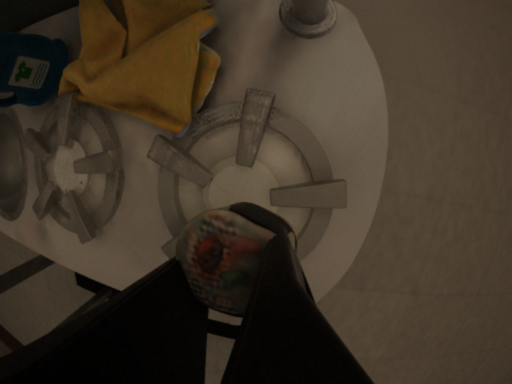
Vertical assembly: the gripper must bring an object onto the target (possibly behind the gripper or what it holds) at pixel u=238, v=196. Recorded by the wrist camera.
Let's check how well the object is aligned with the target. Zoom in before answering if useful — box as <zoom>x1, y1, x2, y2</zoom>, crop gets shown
<zoom>190, 120, 400, 330</zoom>
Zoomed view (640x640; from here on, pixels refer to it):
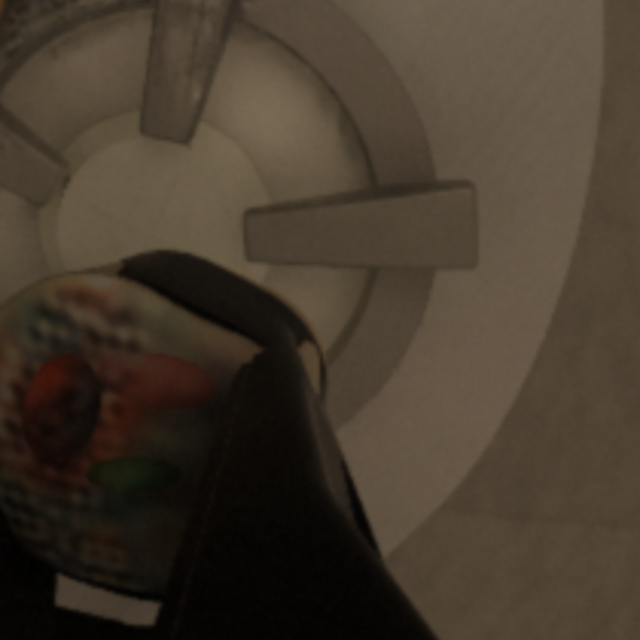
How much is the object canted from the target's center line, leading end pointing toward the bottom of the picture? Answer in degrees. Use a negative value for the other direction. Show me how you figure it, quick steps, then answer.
Leading end at [190, 386]
20 mm back along its center line: [152, 469]
If it were straight, that would be at [155, 469]
The difference has a component of 0.7 px toward the bottom of the picture
At about 9.26 px/mm, that's 0.7 / 9.26 = 0.1 mm
Its rear end leans asin(0.1 / 20) = 0° that way
=> 0
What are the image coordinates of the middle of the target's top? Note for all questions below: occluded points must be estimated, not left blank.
[148, 234]
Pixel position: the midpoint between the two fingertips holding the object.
[147, 382]
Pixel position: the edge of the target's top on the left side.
[56, 231]
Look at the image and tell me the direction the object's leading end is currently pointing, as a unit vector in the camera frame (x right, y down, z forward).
[0.16, -0.19, 0.97]
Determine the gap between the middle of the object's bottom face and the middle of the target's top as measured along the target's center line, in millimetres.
84.1
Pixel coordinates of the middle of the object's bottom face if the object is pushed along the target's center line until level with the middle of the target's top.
[253, 234]
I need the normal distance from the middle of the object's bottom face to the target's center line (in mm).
23.3
